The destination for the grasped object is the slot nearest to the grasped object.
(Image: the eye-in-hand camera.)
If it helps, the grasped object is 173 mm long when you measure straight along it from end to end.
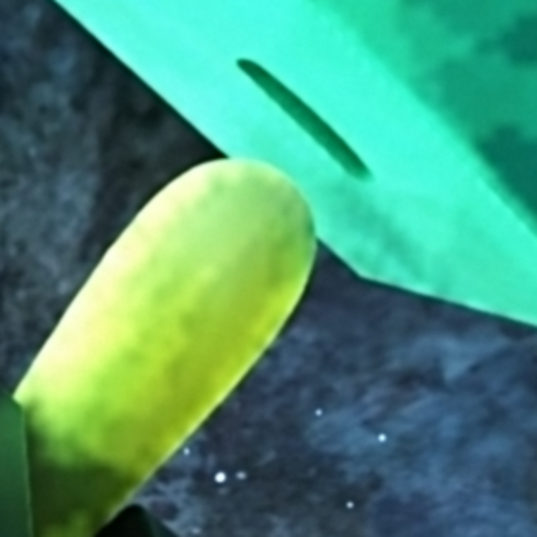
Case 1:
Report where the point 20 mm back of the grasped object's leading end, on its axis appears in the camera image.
(185, 316)

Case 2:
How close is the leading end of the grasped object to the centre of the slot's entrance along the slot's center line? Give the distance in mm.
7.5 mm

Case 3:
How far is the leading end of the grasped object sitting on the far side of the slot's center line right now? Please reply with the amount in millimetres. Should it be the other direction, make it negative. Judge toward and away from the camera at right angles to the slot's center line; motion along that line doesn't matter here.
-0.1

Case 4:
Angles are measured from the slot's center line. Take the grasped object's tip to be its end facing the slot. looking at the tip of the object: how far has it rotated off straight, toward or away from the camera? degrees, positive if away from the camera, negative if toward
+6°

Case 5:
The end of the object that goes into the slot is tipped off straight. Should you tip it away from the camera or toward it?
toward

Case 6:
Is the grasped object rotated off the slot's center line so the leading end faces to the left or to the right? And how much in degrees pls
0 degrees

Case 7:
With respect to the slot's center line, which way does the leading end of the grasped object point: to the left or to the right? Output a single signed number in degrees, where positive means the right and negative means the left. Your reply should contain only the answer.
0

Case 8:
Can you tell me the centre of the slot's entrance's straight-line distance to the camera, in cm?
8.8 cm

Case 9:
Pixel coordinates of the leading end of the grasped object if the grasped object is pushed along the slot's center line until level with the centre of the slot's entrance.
(322, 130)

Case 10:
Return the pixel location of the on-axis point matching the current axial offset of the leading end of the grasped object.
(272, 172)

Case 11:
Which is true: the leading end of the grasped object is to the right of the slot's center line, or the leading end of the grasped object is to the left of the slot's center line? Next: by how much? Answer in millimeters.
right, 1.7 mm

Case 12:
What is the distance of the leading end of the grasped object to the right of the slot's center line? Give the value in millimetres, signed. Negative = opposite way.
1.7

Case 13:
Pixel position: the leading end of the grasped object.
(285, 180)

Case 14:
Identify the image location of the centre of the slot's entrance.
(310, 122)
